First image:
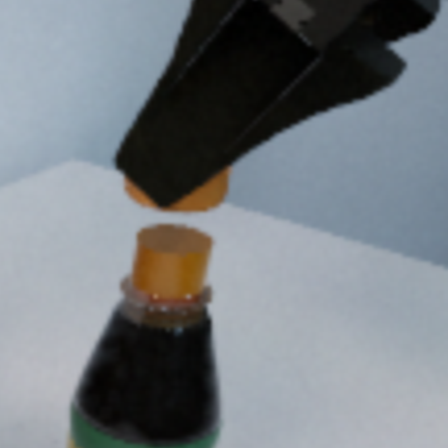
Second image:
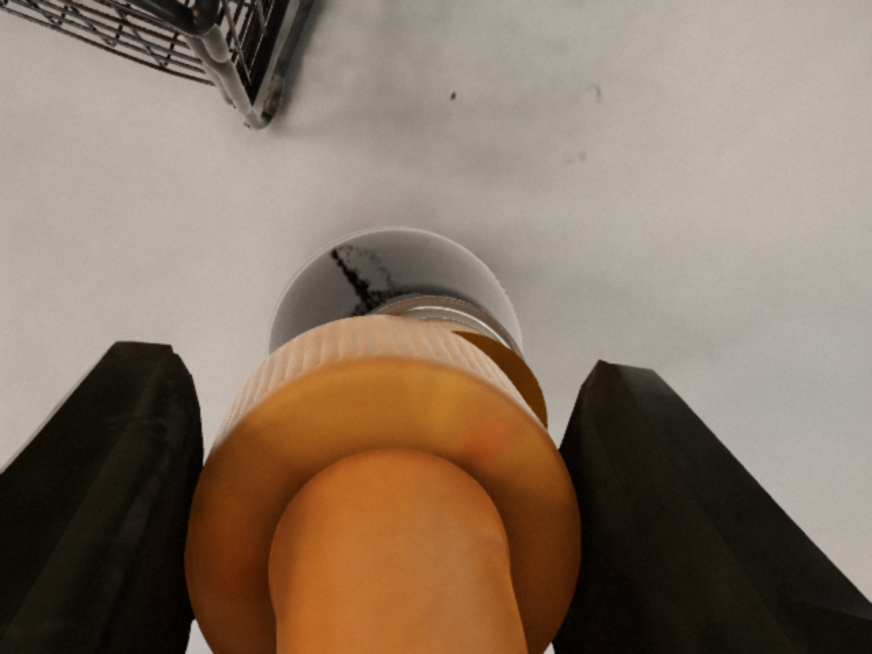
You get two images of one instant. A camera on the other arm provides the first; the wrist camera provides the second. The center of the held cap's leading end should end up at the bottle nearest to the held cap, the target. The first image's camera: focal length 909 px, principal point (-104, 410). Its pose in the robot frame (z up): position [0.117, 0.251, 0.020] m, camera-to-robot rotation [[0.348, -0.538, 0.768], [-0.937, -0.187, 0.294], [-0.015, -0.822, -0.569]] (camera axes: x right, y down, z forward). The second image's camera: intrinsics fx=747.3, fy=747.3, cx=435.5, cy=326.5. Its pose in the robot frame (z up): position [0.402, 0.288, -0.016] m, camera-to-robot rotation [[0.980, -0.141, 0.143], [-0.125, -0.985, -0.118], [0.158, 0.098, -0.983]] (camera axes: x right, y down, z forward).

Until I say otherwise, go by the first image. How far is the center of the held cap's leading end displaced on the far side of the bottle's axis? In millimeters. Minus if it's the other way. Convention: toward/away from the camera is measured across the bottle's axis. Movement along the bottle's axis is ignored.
-10.9
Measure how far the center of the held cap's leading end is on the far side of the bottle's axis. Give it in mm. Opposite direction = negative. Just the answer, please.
-10.9
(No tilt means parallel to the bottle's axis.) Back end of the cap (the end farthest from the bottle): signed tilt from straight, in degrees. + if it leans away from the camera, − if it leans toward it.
-3°
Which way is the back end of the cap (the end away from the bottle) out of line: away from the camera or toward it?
Toward it
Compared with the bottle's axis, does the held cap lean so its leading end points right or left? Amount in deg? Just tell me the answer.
Left, 2°
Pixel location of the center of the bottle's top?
(174, 239)
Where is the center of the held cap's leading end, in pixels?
(173, 192)
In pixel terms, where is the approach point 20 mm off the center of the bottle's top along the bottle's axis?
(184, 181)
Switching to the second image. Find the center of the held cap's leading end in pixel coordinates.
(378, 471)
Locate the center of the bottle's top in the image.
(452, 428)
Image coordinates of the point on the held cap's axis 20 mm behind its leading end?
(390, 560)
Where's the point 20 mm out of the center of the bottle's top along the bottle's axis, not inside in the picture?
(488, 474)
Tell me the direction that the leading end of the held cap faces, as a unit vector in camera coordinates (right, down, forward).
[-0.12, -0.13, 0.98]
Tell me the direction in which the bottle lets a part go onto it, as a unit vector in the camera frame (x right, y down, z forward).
[-0.16, -0.10, 0.98]
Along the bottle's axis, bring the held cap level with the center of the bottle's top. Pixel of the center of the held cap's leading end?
(364, 425)
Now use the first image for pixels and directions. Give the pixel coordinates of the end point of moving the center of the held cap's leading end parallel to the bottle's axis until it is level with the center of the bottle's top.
(163, 251)
